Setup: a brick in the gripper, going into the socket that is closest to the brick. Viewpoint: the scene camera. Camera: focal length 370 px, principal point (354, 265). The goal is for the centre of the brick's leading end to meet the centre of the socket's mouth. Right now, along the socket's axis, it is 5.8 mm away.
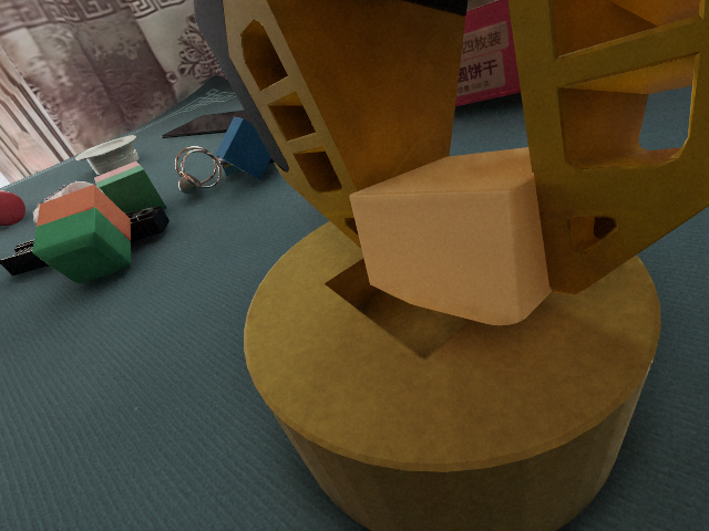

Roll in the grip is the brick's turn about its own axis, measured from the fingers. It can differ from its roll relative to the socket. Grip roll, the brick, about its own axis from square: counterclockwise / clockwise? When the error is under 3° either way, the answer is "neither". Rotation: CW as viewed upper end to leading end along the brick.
neither
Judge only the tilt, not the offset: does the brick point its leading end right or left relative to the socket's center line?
right
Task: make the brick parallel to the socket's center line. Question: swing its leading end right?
no
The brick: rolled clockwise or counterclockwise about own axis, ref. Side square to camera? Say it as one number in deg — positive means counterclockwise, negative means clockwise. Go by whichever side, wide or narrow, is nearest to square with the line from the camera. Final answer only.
-33
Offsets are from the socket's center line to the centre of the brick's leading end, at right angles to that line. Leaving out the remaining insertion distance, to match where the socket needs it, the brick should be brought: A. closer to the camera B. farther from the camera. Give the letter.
B
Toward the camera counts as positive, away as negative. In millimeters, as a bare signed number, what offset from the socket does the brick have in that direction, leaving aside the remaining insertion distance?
12.5
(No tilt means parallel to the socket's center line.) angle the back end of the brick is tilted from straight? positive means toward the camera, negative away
-15°
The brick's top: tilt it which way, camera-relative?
Toward the camera.
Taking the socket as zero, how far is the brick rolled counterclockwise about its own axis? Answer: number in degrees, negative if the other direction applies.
9
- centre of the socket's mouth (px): (422, 274)
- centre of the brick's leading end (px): (482, 285)
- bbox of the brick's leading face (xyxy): [389, 253, 581, 336]
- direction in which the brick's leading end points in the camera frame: [0.22, 0.91, 0.35]
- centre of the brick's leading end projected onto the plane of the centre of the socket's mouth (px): (483, 305)
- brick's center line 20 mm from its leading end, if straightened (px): (479, 199)
